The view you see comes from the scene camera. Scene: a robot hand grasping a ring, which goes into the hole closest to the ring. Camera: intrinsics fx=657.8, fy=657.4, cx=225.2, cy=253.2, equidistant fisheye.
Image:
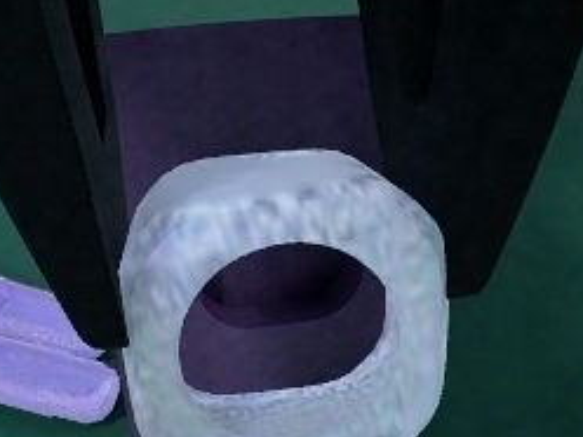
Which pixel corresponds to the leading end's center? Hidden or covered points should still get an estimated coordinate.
(268, 284)
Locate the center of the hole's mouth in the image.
(279, 243)
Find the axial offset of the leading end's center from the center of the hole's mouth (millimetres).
41.8
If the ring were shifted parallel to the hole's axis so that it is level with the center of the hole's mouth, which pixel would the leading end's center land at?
(218, 195)
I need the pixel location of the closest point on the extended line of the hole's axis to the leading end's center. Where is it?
(359, 353)
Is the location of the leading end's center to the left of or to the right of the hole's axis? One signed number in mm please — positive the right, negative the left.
-10.1
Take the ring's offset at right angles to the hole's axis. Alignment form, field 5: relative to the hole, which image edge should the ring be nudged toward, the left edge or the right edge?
Right edge
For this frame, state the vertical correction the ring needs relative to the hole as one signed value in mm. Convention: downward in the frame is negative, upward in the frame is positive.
-8.3 mm
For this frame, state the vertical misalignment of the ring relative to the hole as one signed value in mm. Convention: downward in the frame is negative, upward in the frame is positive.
+8.3 mm
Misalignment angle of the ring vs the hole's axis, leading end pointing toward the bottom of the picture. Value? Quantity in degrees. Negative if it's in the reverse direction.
-1
